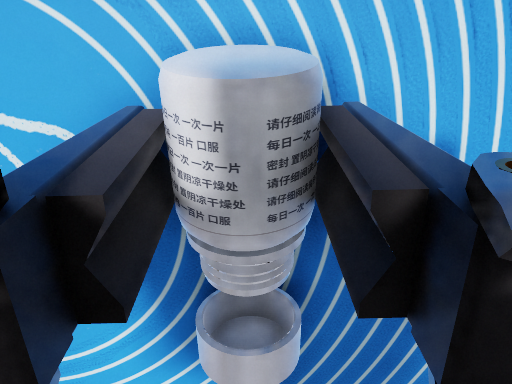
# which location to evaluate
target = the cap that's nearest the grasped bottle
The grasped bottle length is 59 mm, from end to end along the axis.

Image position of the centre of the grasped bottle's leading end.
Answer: [247, 266]
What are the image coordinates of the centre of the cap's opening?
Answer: [248, 313]
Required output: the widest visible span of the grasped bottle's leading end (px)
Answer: 87
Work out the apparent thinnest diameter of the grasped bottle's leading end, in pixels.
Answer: 56
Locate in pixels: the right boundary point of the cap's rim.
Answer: [294, 312]
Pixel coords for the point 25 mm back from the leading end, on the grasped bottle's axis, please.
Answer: [245, 191]
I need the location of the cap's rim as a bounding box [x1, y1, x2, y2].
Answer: [202, 285, 294, 348]
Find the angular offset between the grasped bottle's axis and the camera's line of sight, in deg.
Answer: 50
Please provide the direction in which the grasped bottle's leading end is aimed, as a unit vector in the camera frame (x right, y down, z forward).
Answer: [0.02, 0.87, 0.49]
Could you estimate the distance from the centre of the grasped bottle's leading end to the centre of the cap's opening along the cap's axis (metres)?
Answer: 0.0158
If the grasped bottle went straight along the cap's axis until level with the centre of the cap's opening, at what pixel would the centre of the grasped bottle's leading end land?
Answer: [248, 309]
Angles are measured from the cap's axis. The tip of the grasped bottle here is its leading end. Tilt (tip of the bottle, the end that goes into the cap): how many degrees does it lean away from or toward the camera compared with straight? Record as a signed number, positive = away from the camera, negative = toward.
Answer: 5°
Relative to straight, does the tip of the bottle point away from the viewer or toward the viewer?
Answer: away
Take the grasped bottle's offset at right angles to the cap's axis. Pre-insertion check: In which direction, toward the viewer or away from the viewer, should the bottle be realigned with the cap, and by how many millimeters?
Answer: Toward the viewer, 1.9 mm
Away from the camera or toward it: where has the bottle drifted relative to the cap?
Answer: Away from it
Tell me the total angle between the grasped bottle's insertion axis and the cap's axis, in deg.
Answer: 5
